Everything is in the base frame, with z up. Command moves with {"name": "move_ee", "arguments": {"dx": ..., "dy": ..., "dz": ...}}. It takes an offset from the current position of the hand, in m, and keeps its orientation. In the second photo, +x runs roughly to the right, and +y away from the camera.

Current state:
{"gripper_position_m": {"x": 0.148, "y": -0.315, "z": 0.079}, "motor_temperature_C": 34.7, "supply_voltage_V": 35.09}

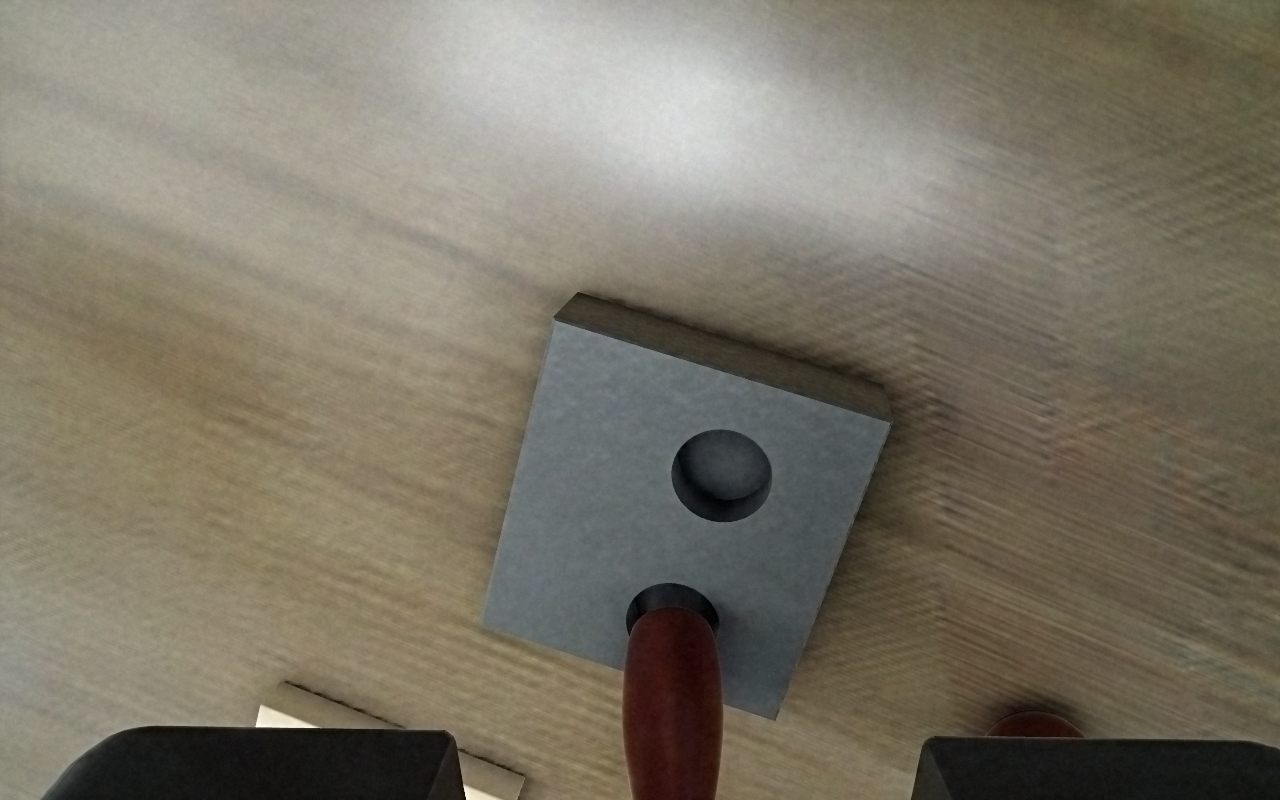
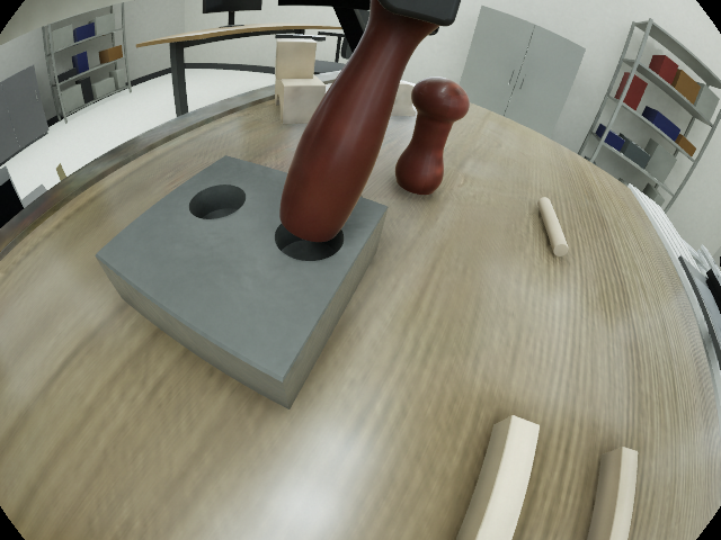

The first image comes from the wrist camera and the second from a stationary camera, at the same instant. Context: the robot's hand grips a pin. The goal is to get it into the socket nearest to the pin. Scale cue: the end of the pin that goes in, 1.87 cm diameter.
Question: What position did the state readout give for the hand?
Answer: {"x": 0.148, "y": -0.315, "z": 0.079}
